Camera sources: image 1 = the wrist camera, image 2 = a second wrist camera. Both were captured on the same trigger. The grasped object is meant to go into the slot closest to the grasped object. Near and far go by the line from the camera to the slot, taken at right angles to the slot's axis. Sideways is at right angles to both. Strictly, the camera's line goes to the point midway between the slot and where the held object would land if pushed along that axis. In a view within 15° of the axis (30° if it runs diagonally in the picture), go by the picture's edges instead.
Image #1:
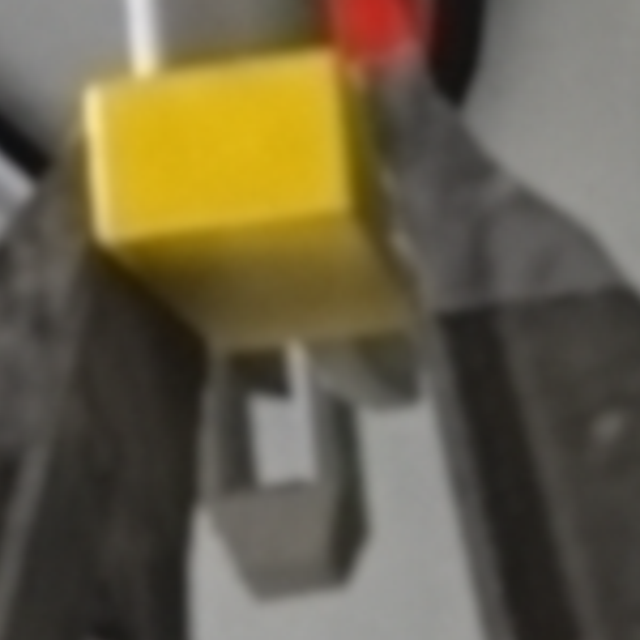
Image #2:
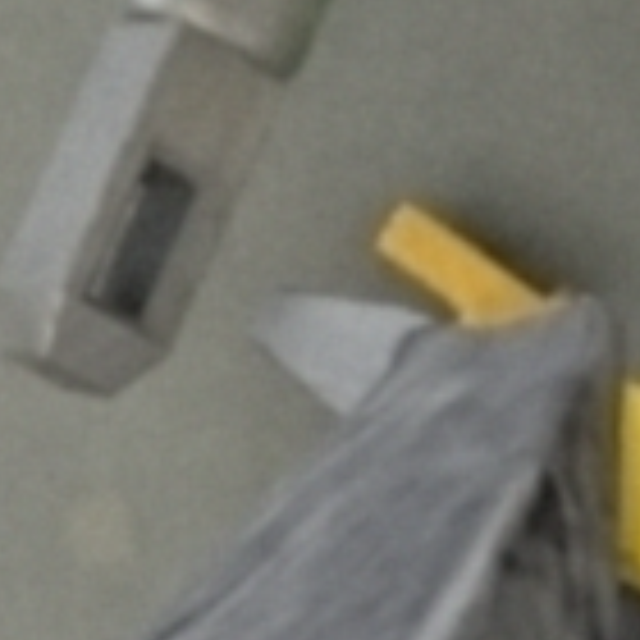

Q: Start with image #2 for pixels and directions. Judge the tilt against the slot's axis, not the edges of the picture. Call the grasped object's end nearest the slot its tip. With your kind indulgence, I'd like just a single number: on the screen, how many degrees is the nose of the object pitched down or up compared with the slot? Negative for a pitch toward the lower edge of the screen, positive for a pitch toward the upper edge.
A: +10°
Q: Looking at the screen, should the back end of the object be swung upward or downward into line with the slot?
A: upward
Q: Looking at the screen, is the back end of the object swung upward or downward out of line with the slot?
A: downward
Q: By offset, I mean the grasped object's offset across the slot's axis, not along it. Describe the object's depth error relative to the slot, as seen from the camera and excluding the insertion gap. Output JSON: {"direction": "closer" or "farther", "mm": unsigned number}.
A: {"direction": "farther", "mm": 7}
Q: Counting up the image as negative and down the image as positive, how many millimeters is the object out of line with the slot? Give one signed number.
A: +5 mm
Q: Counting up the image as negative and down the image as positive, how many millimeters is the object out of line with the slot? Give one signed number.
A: +5 mm
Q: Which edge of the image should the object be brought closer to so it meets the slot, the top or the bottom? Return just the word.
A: top
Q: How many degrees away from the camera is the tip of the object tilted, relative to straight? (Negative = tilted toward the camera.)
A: 4°
